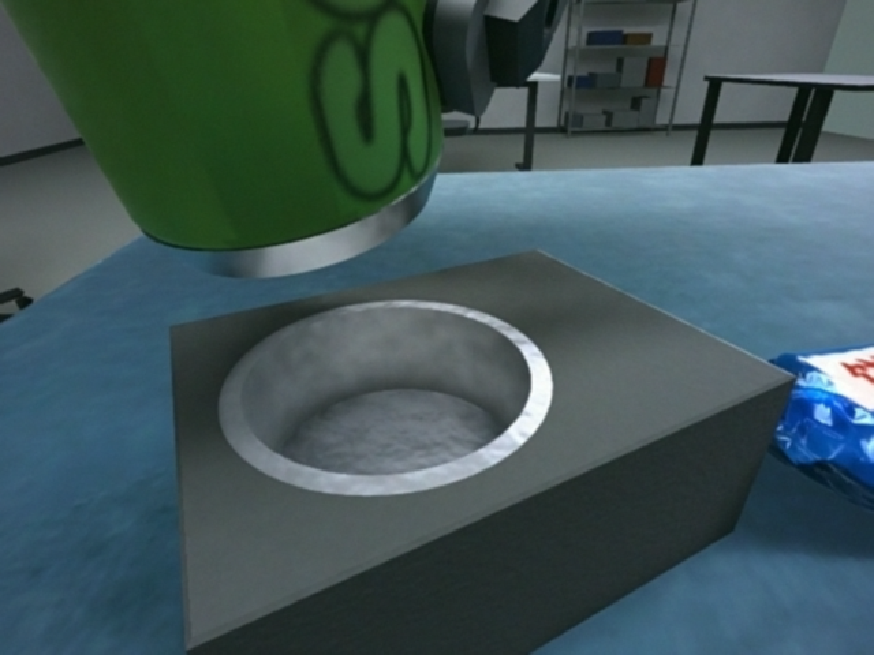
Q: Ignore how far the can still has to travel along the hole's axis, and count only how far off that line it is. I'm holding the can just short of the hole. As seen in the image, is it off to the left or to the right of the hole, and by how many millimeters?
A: To the left, 12.5 mm

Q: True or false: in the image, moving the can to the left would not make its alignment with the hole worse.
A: False

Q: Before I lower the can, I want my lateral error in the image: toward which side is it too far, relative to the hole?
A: The left.

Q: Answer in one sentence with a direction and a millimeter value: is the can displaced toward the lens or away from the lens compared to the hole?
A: It is displaced 9.9 mm away from the lens.

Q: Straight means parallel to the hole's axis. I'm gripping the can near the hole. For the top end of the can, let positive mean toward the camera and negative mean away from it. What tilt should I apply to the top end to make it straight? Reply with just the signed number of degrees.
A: -11

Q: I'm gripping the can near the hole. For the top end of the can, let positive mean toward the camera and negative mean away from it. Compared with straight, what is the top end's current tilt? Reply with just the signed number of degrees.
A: 11

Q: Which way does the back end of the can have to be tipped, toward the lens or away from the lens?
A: Away from the lens

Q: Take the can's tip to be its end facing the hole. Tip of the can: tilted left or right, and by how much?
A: Right by 9°

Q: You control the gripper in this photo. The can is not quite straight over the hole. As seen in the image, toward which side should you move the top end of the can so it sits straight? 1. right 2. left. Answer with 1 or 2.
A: 1
